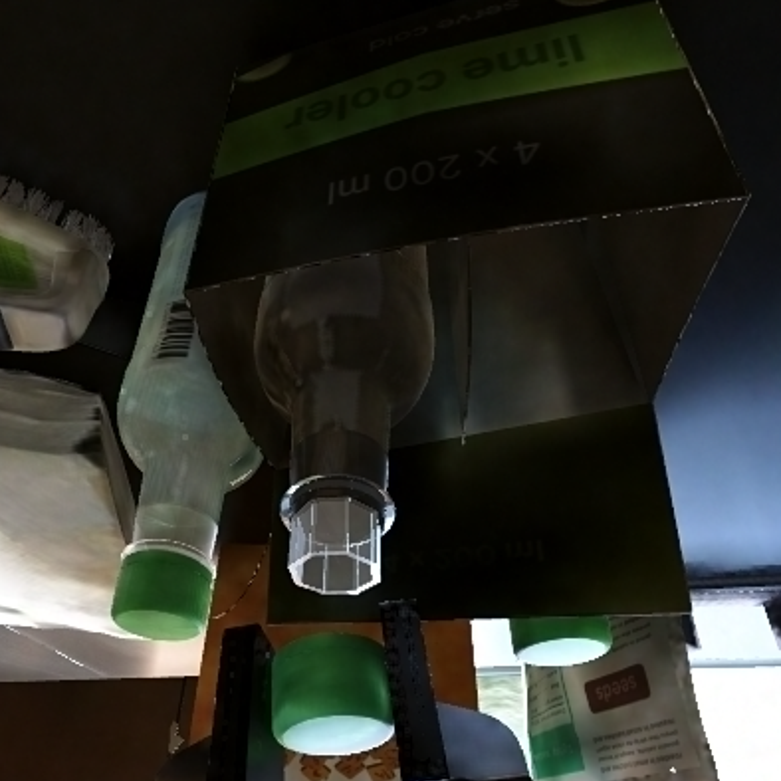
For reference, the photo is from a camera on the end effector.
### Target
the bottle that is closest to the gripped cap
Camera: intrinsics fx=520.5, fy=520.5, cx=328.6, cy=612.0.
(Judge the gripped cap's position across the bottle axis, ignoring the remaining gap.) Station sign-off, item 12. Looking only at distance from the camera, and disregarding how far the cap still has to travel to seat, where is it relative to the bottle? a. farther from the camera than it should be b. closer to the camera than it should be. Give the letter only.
a
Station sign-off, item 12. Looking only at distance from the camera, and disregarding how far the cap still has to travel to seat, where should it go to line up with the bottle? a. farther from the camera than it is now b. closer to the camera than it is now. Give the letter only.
b
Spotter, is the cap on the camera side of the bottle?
No
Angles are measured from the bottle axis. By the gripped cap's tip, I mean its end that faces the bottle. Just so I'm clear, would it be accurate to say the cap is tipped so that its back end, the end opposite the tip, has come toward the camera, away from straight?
Yes
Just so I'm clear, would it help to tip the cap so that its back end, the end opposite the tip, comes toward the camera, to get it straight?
No
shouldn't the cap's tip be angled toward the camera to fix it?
yes
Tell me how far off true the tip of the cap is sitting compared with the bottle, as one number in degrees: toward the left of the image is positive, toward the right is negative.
5°
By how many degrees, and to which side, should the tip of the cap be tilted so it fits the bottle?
5° to the right
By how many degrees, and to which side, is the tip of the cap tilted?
5° to the left
